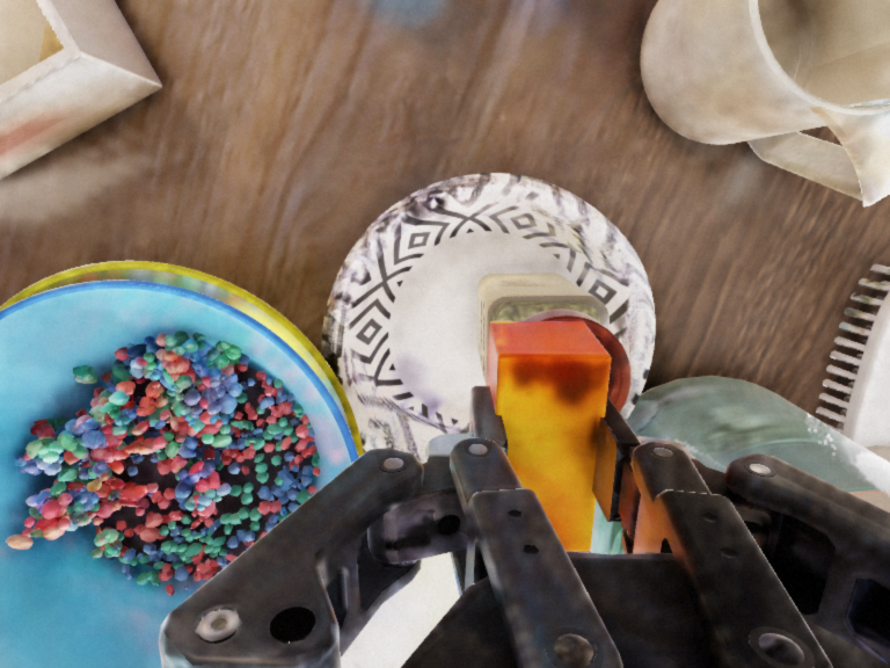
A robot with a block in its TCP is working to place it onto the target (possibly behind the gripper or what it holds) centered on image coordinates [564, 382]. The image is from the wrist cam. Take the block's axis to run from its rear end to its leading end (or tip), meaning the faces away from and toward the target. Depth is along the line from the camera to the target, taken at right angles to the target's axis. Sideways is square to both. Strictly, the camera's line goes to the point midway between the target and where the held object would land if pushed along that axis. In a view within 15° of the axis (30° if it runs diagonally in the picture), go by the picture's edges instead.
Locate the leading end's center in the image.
[531, 410]

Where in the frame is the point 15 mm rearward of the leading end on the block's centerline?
[538, 434]

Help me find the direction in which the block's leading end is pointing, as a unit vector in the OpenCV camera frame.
[-0.01, -0.32, 0.95]

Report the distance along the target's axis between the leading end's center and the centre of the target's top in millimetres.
8.2 mm

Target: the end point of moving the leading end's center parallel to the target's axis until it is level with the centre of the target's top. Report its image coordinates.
[527, 401]

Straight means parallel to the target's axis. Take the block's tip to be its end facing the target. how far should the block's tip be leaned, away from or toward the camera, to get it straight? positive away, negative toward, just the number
+4.9°

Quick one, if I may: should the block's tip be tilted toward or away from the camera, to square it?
Away

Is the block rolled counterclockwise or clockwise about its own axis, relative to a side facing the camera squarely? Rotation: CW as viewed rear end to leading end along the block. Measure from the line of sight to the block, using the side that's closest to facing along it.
clockwise

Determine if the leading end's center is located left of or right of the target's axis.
left

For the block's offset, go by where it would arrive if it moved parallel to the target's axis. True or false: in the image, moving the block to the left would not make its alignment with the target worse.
False
